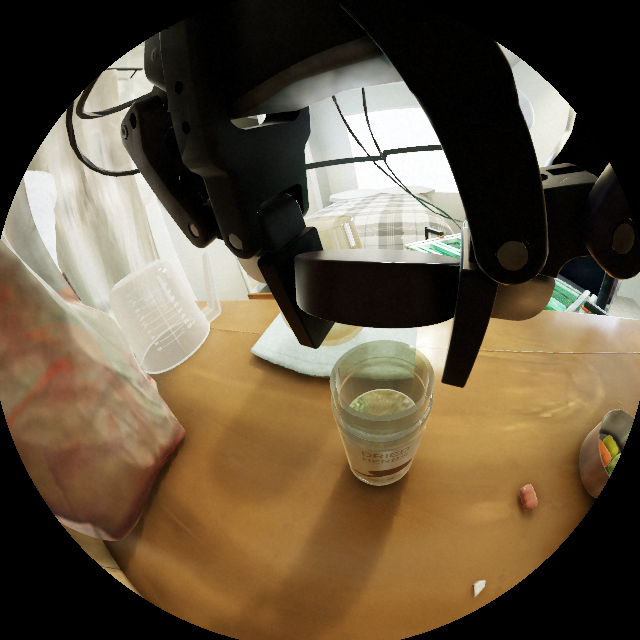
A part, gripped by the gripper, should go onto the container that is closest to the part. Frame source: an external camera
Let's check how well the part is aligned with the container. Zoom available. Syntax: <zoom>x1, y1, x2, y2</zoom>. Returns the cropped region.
<zoom>250, 220, 550, 520</zoom>
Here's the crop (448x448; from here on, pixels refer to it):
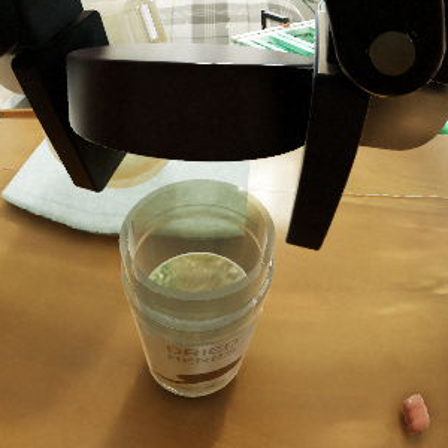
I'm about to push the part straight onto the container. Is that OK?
No. Swing the part's top 6.3° left and 15.3° toward the camera, pivoting on its leading end. Then guide it straight on.
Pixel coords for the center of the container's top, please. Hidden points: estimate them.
(197, 230)
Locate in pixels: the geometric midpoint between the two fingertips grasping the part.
(201, 186)
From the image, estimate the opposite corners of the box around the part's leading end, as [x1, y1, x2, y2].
[69, 92, 311, 163]
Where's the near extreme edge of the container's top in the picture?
(197, 301)
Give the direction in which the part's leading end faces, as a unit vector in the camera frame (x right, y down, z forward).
[0.04, 0.93, 0.35]
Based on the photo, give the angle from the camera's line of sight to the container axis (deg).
40.3°
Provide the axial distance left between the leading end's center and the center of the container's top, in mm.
32.1 mm
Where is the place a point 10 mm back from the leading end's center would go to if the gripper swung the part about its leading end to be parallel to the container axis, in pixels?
(187, 64)
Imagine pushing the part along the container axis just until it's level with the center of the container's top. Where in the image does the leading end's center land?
(196, 231)
